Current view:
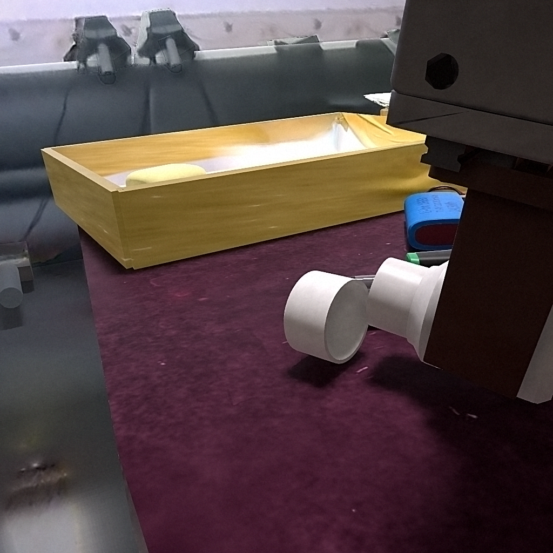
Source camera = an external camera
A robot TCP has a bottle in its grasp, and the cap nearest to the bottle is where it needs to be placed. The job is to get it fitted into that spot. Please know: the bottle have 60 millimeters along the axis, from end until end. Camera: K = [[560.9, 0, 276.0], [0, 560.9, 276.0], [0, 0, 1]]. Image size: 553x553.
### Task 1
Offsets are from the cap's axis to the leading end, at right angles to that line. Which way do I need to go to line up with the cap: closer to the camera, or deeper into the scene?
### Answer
Closer to the camera.
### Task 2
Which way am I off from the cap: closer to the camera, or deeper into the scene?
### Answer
Deeper into the scene.
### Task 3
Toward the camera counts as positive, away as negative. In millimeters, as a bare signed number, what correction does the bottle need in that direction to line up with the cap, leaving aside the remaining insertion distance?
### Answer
3.4
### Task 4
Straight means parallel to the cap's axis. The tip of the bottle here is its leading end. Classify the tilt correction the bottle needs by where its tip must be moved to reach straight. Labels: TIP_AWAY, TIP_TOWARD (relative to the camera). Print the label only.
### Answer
TIP_AWAY
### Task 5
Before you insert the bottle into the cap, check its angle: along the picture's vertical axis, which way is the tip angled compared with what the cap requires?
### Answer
Up
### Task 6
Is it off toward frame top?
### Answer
Yes
